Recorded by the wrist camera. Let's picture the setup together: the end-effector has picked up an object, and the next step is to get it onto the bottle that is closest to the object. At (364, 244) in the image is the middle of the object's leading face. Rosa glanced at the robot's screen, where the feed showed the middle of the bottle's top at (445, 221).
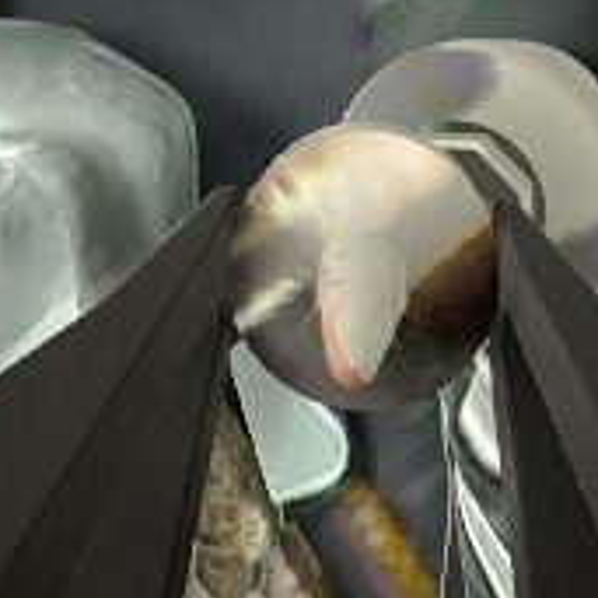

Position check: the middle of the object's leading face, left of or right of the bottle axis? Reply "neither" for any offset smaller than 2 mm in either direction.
left
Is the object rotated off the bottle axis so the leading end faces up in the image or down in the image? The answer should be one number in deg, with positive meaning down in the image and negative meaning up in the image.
-0.7
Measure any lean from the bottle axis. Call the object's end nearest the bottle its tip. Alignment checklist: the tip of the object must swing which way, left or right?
right
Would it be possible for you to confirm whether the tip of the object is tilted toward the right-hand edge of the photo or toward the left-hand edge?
It is tilted toward the left-hand edge.
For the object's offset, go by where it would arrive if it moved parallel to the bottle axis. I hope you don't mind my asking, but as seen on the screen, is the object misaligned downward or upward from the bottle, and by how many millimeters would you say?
Upward, 2.4 mm
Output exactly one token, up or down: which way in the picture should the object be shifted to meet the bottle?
down
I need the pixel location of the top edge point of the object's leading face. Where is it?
(364, 120)
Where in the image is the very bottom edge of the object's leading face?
(365, 368)
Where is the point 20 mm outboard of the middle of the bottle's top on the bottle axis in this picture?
(422, 250)
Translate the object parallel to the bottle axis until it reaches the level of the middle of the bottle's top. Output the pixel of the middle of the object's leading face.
(407, 205)
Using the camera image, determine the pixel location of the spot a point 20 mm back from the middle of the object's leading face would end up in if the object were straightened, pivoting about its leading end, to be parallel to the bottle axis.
(319, 285)
